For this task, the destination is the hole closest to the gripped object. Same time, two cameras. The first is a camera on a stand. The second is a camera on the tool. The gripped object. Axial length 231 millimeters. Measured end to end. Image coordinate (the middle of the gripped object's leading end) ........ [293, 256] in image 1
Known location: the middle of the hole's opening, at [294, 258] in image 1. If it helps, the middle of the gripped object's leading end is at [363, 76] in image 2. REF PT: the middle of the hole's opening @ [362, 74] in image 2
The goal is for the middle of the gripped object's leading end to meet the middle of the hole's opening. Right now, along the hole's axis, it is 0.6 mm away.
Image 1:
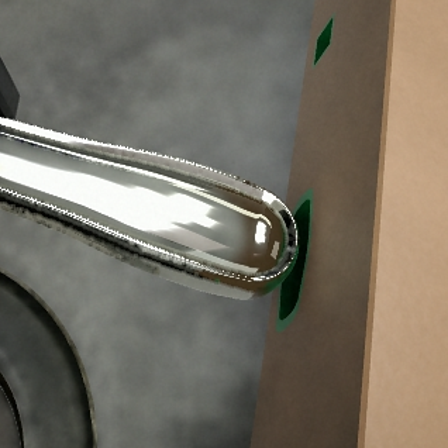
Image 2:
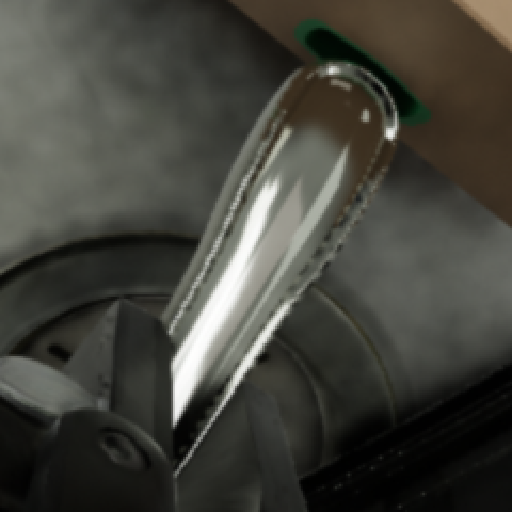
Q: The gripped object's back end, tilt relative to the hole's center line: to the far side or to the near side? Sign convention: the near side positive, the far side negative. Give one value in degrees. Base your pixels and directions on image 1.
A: 3
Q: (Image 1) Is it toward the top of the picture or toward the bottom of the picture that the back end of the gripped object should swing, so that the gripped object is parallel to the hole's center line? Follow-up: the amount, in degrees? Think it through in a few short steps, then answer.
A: Leading end at [293, 256]
30 mm back along its center line: [122, 200]
If it were straight, that would be at [121, 201]
The difference has a component of 2.0 px toward the top of the picture
At about 6.34 px/mm, that's 2.0 / 6.34 = 0.3 mm
Its back end leans asin(0.3 / 30) = 1° that way, so its leading end points toward the bottom of the picture
=> down, 1 degree
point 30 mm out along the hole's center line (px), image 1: [123, 204]
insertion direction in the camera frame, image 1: [0.91, 0.31, 0.27]
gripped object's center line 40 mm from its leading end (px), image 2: [236, 293]
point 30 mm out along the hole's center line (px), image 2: [265, 230]
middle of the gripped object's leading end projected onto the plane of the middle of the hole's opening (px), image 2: [364, 73]
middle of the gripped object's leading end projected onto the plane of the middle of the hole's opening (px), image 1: [296, 256]
